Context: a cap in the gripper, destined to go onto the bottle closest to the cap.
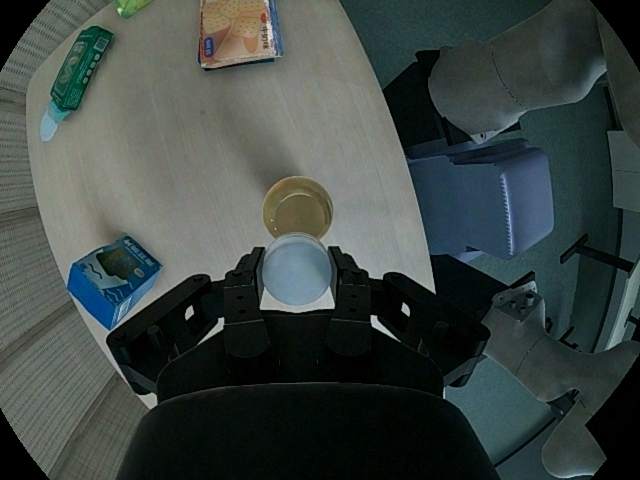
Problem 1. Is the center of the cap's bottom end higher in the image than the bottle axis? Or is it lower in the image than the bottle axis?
lower
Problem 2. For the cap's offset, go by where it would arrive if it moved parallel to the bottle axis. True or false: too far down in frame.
True
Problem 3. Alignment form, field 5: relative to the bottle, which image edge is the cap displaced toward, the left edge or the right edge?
Left edge
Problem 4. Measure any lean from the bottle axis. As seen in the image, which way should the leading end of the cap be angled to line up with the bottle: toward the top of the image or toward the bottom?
bottom
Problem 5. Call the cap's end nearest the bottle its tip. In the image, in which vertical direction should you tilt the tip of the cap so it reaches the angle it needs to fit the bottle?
Down
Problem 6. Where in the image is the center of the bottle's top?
(299, 219)
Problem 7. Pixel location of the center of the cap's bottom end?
(296, 263)
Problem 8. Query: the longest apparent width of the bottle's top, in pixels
50
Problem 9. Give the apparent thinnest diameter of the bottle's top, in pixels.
49
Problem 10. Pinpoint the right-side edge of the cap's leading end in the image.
(329, 262)
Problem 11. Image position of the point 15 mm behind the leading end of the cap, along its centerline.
(296, 273)
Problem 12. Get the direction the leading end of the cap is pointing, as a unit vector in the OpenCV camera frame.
[-0.10, -0.30, 0.95]
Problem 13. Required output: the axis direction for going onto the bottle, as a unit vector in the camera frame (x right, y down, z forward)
[-0.12, -0.22, 0.97]
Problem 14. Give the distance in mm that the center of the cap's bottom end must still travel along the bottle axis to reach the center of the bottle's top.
Hard to tell from nearly end-on: probably 18 to 36 mm. A side view would settle it.
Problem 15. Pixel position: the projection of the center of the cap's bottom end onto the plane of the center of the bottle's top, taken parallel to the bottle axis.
(295, 252)
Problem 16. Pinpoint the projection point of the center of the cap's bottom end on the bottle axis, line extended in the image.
(301, 225)
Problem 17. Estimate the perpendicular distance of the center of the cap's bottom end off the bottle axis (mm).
24.4
